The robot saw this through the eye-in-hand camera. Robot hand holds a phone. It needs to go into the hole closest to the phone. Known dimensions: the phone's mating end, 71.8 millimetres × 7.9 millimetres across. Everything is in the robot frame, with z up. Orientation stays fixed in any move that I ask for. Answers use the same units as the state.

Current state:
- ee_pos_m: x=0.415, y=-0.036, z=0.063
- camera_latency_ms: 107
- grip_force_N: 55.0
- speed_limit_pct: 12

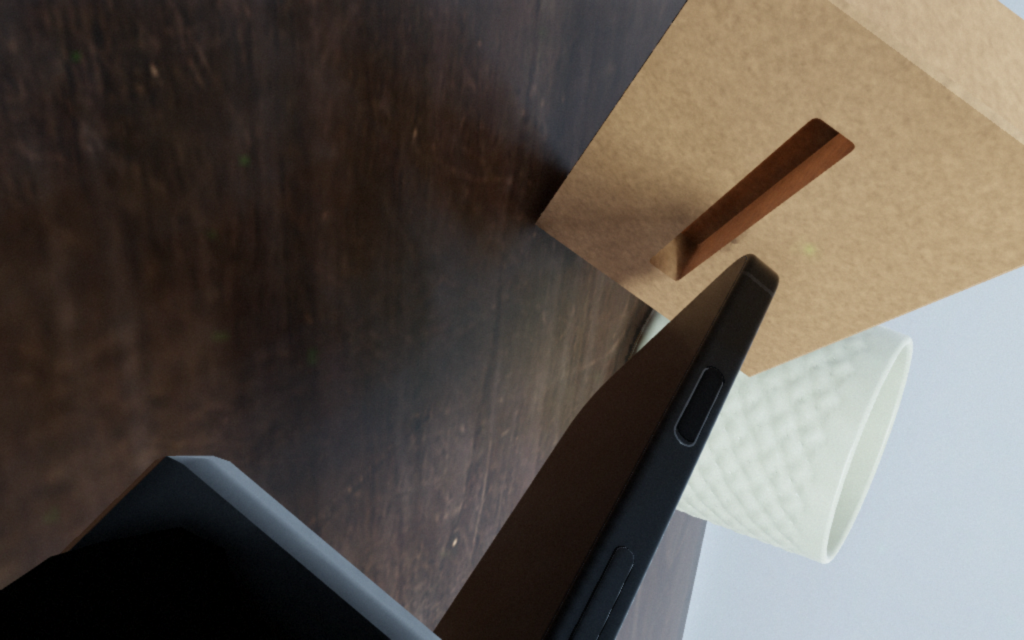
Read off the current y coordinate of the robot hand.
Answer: -0.036
